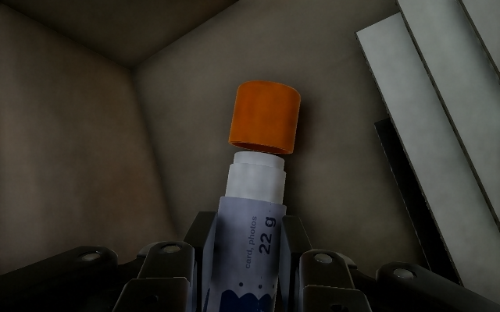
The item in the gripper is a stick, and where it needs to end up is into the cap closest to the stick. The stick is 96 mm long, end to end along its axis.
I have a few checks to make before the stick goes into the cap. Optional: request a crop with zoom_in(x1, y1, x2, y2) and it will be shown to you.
zoom_in(200, 92, 420, 312)
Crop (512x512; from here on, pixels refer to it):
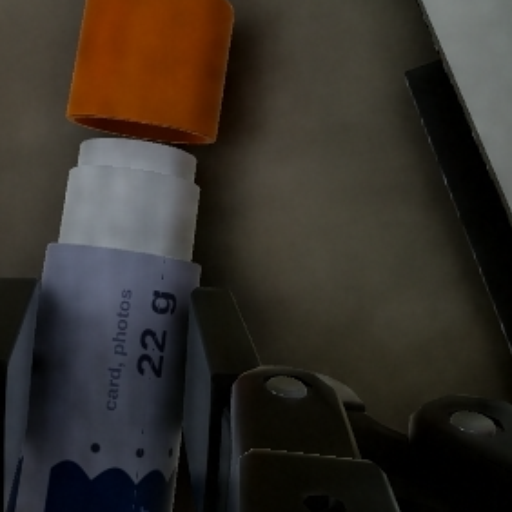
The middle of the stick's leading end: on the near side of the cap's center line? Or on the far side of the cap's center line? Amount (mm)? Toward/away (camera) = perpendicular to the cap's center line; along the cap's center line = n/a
Unclear from this view: probably between 5.0 mm to the near side and 7.0 mm to the far side. A closer look or another angle would help.
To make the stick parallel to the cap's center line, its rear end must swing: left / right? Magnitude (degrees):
Left, 1°
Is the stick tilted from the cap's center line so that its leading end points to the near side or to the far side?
Far side
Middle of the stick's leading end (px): (138, 153)
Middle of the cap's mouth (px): (140, 130)
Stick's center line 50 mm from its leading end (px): (96, 449)
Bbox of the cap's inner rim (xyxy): [73, 117, 207, 142]
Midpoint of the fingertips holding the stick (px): (110, 336)
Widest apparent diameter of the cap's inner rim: 135 px
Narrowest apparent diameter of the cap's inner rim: 15 px
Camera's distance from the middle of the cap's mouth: 13.9 cm
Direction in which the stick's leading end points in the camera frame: [0.14, -0.97, 0.21]
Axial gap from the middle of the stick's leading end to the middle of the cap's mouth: 4.1 mm
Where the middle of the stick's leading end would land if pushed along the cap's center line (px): (141, 130)
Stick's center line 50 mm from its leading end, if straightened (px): (93, 440)
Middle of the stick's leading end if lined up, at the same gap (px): (136, 153)
